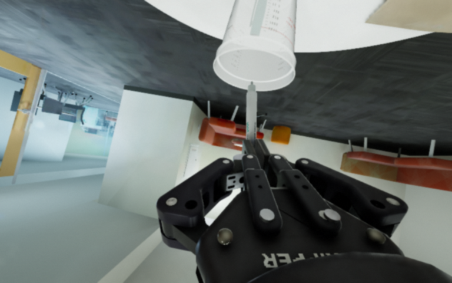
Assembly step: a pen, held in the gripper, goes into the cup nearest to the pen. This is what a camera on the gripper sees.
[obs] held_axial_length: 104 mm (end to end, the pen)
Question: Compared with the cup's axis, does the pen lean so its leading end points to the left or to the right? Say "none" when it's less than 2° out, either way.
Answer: Left
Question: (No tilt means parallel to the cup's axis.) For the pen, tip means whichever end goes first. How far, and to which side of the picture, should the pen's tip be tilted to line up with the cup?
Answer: 9° to the right
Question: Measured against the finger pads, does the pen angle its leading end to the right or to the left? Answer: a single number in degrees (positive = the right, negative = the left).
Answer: 2
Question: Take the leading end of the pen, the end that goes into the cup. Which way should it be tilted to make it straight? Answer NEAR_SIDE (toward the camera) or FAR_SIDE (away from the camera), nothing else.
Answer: NEAR_SIDE
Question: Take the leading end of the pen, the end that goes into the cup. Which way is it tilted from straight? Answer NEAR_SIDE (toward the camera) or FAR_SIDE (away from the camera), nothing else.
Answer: FAR_SIDE
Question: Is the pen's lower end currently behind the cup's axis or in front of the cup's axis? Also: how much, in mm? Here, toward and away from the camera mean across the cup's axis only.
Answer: Can't tell exactly from this view: probably between 5.0 mm in front and 5.0 mm behind. I'd look again from closer, or from another side.
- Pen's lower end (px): (251, 81)
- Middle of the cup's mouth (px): (252, 74)
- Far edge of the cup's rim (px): (249, 89)
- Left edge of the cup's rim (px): (214, 69)
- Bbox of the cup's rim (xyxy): [214, 49, 293, 90]
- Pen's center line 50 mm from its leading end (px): (251, 122)
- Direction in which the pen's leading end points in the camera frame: [0.04, -0.98, 0.20]
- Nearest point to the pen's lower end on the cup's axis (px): (250, 82)
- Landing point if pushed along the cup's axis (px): (253, 74)
